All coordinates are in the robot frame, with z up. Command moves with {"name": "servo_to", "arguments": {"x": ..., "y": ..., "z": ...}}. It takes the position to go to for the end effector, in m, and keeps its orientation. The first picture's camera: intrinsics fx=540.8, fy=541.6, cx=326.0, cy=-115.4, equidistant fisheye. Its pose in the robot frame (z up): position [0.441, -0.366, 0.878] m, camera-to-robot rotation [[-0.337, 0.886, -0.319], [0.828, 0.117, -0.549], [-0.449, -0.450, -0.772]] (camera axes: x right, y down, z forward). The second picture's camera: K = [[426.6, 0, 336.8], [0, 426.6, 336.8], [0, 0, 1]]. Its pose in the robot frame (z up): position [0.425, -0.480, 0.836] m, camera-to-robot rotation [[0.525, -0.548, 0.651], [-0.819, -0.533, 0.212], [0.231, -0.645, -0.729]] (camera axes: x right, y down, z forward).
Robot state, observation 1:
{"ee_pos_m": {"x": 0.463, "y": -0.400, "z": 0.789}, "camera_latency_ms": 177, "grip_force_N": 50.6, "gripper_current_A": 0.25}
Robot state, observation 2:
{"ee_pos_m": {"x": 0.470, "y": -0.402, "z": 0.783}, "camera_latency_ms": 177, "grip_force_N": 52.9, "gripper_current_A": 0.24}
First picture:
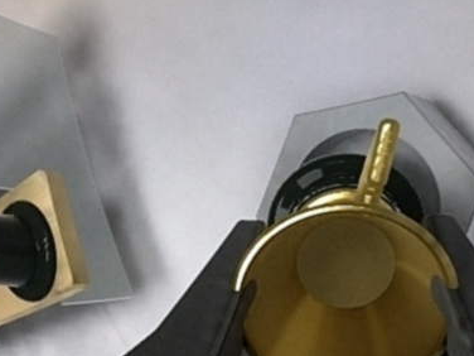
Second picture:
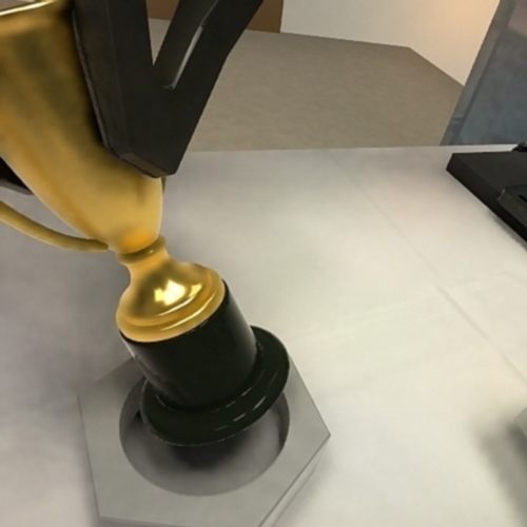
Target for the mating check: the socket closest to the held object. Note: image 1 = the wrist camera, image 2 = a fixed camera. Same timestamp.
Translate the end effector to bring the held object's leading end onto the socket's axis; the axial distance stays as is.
{"name": "servo_to", "arguments": {"x": 0.464, "y": -0.404, "z": 0.783}}
